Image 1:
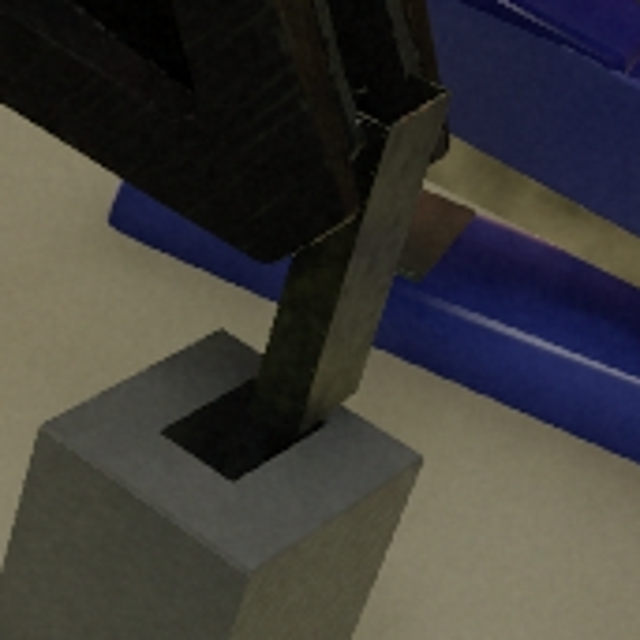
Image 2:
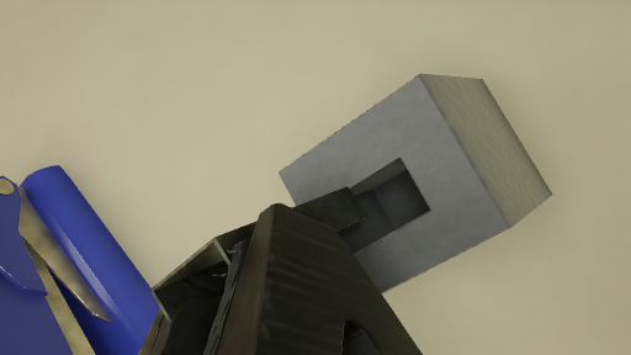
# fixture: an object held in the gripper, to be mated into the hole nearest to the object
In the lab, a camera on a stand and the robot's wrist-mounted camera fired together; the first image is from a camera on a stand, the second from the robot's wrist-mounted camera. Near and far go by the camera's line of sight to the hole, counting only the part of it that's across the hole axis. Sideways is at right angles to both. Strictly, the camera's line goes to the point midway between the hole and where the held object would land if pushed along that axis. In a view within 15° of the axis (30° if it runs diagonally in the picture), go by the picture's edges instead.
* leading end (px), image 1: [303, 402]
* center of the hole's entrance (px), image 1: [243, 428]
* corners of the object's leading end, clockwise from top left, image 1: [247, 412], [309, 367], [357, 392], [295, 439]
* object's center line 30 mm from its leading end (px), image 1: [383, 136]
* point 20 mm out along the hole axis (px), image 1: [300, 259]
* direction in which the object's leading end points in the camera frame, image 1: [-0.12, 0.84, 0.54]
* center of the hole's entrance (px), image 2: [373, 208]
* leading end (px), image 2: [329, 221]
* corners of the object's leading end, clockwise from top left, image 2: [293, 226], [347, 185], [367, 215], [312, 255]
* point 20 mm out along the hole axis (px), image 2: [309, 231]
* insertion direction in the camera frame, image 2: [0.48, -0.11, 0.87]
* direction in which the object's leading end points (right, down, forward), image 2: [0.47, -0.15, 0.87]
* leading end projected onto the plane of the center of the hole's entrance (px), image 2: [333, 220]
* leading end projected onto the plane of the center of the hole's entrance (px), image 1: [299, 411]
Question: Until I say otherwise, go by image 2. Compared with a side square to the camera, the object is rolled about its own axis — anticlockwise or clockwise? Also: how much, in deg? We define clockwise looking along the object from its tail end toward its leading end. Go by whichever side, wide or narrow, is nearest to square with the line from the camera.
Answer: anticlockwise, 10°
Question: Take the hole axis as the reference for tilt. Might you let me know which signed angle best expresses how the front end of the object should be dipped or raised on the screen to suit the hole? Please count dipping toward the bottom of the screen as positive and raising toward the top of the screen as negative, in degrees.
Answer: +3°
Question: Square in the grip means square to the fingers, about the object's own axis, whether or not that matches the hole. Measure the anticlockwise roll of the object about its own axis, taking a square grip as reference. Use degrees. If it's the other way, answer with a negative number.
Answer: 1
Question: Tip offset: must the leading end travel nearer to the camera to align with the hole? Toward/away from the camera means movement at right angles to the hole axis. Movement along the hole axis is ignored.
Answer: yes
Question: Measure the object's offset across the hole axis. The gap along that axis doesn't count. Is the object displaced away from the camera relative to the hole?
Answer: Yes
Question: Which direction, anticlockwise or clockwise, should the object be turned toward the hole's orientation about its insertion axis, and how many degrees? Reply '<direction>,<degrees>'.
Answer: clockwise,4
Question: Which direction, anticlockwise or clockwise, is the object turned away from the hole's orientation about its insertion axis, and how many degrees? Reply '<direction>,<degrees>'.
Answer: anticlockwise,4
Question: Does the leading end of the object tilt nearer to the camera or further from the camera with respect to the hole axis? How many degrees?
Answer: 0°
